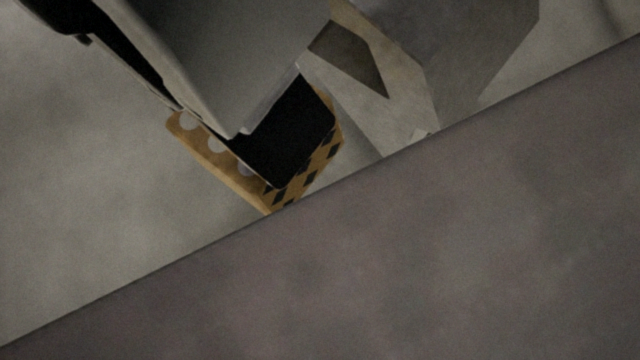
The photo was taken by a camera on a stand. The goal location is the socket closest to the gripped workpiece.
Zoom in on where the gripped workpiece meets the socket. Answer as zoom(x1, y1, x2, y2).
zoom(180, 0, 490, 310)
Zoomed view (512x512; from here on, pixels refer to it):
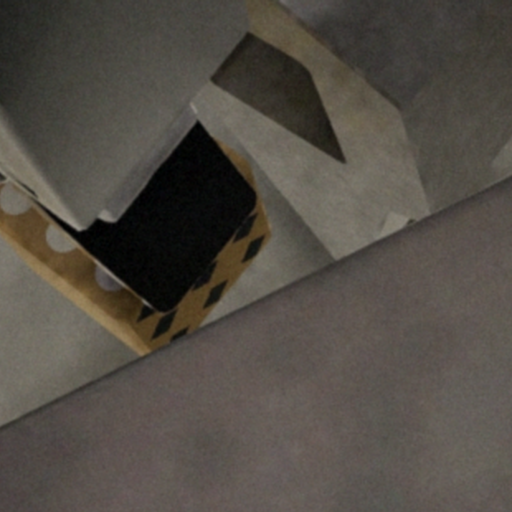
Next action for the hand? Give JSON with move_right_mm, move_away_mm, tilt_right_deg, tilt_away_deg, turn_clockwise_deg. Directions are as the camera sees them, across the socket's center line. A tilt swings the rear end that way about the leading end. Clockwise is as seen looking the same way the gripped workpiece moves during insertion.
{"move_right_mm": -0.3, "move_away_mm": 2.9, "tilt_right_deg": 1, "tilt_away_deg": 1, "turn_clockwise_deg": -8}
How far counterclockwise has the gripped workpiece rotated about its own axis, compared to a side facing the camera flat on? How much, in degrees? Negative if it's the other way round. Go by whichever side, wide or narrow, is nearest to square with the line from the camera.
23
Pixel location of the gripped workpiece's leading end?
[193, 148]
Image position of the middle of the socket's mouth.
[252, 74]
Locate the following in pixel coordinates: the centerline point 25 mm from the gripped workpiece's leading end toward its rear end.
[87, 272]
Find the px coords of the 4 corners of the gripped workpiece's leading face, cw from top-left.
[100, 53], [254, 161], [278, 234], [143, 137]
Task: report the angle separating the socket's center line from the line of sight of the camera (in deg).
75°
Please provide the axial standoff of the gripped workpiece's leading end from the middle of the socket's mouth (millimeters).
16 mm
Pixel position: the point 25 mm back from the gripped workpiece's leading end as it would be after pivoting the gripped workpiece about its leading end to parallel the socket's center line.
[89, 274]
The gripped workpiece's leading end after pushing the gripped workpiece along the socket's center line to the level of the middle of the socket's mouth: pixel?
[257, 71]
